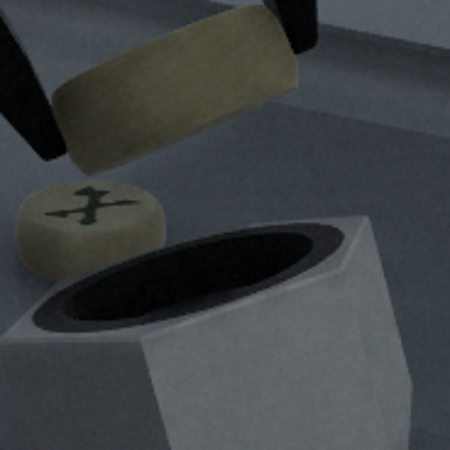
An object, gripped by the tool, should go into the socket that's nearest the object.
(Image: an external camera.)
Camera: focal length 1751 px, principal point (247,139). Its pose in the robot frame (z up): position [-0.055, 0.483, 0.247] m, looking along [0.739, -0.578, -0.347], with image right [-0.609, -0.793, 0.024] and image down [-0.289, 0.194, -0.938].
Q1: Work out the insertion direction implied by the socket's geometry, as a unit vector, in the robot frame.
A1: [-0.32, -0.10, -0.94]

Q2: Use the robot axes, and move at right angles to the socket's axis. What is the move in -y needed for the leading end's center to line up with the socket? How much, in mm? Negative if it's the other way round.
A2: -6.8

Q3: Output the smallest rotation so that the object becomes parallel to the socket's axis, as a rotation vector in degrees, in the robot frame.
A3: [2, -13, 1]

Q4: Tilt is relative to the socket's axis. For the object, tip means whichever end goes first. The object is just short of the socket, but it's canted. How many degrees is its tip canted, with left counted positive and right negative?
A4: -8°

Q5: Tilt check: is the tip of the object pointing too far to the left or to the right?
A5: right

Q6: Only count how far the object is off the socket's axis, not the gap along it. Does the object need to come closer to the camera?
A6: Yes.

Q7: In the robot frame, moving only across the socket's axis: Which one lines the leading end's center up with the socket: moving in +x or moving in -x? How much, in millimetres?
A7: 0.7 mm +x

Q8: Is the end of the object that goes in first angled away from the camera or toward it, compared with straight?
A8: toward

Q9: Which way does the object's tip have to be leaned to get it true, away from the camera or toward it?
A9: Away
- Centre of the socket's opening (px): (188,274)
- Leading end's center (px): (193,132)
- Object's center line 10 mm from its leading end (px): (166,69)
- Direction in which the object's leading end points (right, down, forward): [0.40, 0.92, -0.02]
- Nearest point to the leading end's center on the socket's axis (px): (152,146)
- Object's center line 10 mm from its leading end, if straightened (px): (175,66)
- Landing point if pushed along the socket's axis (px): (227,259)
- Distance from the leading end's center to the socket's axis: 6.9 mm
